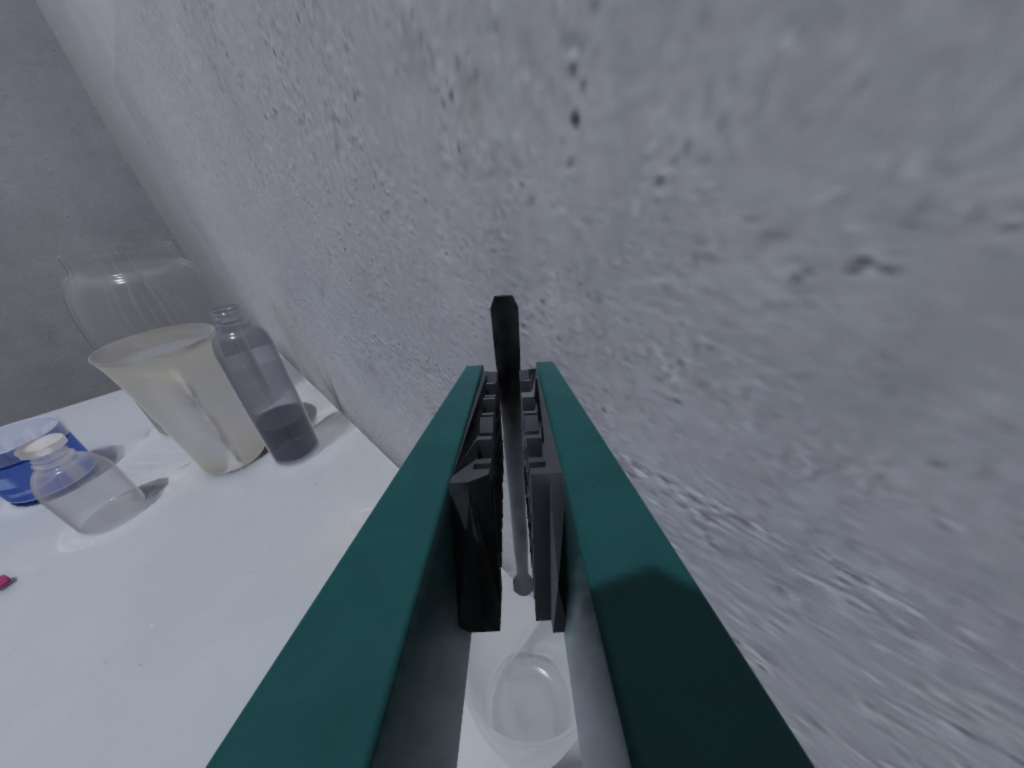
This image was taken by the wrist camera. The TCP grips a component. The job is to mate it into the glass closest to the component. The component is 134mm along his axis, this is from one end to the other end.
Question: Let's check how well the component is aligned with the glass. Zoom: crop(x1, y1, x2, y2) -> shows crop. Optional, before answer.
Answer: crop(310, 388, 690, 768)
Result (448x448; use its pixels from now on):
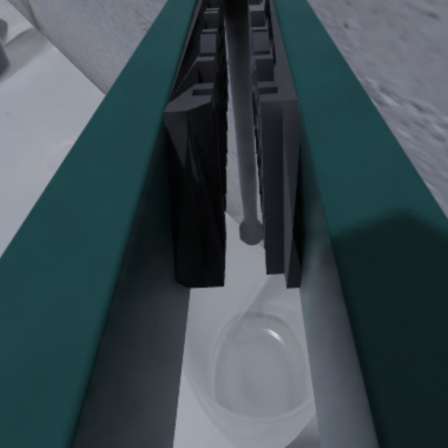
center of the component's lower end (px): (252, 244)
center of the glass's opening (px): (257, 299)
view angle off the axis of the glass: 19°
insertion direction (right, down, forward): [0.05, 0.84, 0.54]
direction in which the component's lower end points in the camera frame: [0.05, 0.82, 0.57]
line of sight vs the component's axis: 23°
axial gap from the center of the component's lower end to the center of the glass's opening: 33.3 mm
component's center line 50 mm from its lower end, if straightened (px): (247, 161)
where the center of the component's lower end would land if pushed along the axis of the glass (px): (254, 283)
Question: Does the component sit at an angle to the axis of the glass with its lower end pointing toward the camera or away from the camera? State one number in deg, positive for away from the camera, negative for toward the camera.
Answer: +2
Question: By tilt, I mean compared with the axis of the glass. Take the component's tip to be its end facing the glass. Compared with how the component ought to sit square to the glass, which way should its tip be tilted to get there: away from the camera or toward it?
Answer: Toward it
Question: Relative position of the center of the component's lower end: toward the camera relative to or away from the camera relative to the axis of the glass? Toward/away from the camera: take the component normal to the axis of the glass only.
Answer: away
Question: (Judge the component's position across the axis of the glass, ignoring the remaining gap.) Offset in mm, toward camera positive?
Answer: -5.5 mm
